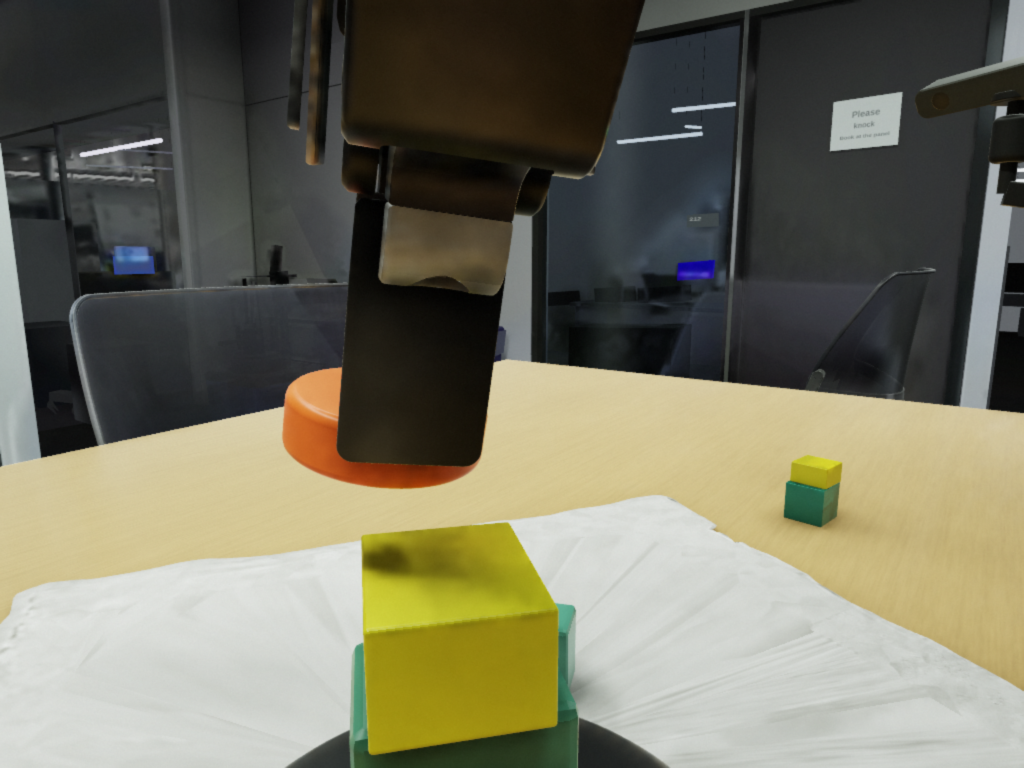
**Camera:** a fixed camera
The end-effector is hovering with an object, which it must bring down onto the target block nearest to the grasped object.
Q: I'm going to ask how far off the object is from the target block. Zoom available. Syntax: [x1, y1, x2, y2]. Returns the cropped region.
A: [120, 220, 660, 760]
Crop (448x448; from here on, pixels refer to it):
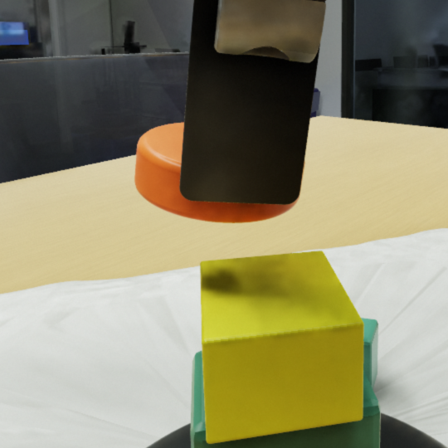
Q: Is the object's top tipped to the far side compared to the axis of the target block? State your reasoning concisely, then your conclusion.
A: Bottom at [218, 190]
10 mm back along its center line: [223, 147]
If it were straight, that would be at [217, 146]
The difference has a component of 1.0 px to the near side
At about 0.93 px/mm, that's 1.0 / 0.93 = 1.1 mm
Its top leans asin(1.1 / 10) = 6° that way, so its bottom points to the far side
Final answer: no
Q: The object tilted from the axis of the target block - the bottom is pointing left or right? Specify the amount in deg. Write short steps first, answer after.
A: Bottom at [218, 190]
10 mm back along its center line: [223, 147]
If it were straight, that would be at [217, 146]
The difference has a component of 6.8 px right
At about 4.64 px/mm, that's 6.8 / 4.64 = 1.5 mm
Its top leans asin(1.5 / 10) = 9° that way, so its bottom points left
Final answer: left, 9°
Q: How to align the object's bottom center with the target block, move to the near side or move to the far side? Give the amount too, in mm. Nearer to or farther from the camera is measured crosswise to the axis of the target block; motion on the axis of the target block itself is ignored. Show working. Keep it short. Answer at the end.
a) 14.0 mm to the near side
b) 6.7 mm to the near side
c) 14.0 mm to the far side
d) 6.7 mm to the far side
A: Bottom at [218, 190], target block at [272, 287]
Gap along the axis ≈ 17.4 mm
Pushed straight on, it lands at [221, 263]
Its miss has a component of 27.0 px to the far side
Scale that way ≈ 1.93 px/mm
Offset = 27.0 / 1.93 = 14.0 mm
Final answer: a
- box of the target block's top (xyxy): [199, 249, 365, 341]
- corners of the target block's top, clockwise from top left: [199, 260], [323, 249], [365, 322], [200, 341]
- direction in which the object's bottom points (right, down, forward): [-0.16, 0.95, 0.27]
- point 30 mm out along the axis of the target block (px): [269, 145]
